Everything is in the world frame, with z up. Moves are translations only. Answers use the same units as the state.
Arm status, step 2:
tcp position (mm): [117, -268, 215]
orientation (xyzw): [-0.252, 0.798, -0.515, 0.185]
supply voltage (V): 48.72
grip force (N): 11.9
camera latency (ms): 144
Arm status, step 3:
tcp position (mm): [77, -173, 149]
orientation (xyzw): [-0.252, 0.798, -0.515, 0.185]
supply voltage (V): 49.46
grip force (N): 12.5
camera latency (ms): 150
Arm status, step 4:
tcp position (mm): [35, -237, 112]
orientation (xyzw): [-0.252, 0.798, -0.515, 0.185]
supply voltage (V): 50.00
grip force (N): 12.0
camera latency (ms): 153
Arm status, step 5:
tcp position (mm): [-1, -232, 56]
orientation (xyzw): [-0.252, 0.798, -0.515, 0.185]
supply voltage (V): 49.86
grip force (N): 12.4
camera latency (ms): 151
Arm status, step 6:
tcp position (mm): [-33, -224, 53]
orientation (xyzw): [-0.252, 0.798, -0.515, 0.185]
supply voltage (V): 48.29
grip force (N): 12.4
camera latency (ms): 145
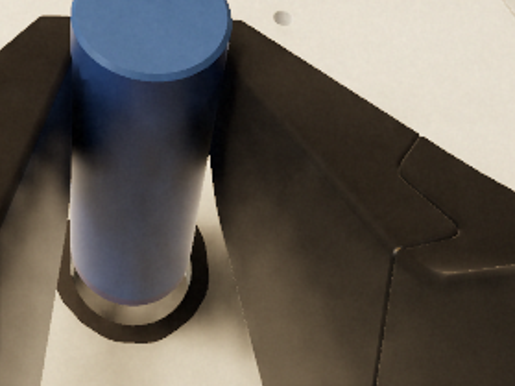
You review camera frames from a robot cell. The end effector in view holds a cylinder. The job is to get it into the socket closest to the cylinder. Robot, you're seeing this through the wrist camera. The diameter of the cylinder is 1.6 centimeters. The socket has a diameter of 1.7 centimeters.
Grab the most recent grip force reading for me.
12.4 N
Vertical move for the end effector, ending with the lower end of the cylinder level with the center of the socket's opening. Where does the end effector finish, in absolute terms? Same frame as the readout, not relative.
[-33, -224, 45]
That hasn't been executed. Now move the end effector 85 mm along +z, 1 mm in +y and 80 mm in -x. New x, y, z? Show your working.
Now at [-33, -224, 53]
Move by [-80, 1, 85]
x: -33 - 80 = -113
y: -224 + 1 = -223
z: 53 + 85 = 138
Answer: [-113, -223, 138]
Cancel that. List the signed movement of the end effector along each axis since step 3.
[-110, -51, -96]
